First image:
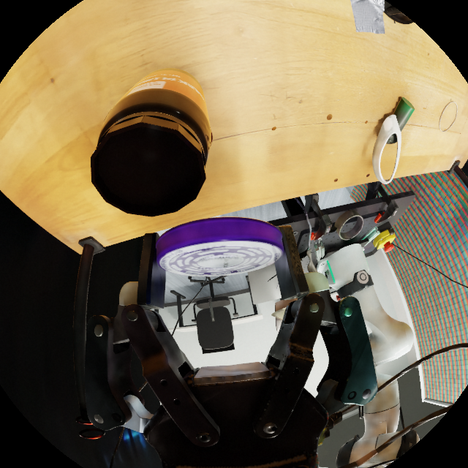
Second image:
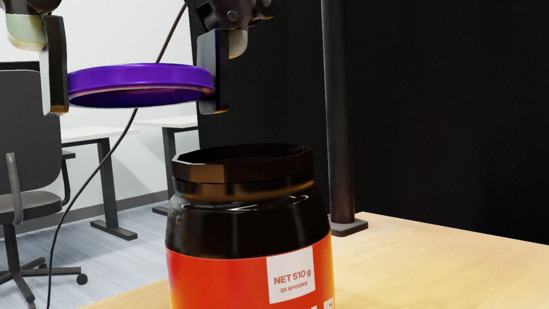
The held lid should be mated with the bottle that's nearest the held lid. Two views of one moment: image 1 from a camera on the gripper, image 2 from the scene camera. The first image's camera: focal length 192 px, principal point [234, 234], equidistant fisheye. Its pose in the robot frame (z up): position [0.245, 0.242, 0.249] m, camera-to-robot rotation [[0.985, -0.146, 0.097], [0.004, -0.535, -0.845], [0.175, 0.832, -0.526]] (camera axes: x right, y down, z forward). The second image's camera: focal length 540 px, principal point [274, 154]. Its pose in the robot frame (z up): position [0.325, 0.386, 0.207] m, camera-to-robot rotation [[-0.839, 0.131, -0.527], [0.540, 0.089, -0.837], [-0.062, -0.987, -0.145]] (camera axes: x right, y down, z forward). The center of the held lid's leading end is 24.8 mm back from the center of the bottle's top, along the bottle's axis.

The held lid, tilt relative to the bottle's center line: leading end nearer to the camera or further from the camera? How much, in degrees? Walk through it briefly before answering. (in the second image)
If it were straight, the held lid would be seen about 88° from end-on
It's seen about 98° from end-on
Its back end leans 98 - 88 = 10° further from the camera, so its leading end points nearer to the camera
=> nearer, 10 degrees

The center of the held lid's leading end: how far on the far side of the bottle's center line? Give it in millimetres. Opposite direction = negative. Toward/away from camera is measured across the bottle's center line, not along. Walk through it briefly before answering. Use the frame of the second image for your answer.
The second image: leading end at [139, 98], bottle at [242, 152]
The first image: leading end at [219, 247], bottle at [145, 178]
Let g be the gap along the axis, d the offset away from the second image's camera, and s the offset to the right in the second image
s ≈ -41.8 mm
In the second image it looks 26.5 mm out along the axis: 0.99 g + 0.14 d + 0.01 s = 26.5
In the first image it looks 27.2 mm out along the axis: 0.66 g + 0.75 d + 0.06 s = 27.2
Solving: g = 24.7 mm, d = 17.9 mm
=> 17.9

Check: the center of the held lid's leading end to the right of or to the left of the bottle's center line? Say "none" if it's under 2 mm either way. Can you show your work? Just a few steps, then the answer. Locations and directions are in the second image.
Leading end at [139, 98], bottle at [242, 152]
Gap along the axis ≈ 24.8 mm
Pushed straight on, it lands at [145, 154]
Its miss has a component of 97.0 px to the left
Scale that way ≈ 2.32 px/mm
Offset = 97.0 / 2.32 = 41.8 mm
=> left
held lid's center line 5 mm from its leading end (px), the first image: [220, 256]
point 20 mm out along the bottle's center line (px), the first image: [140, 209]
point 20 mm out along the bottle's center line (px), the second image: [238, 105]
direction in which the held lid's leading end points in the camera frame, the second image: [0.09, 1.00, -0.02]
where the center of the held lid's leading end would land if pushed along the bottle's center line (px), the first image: [214, 211]
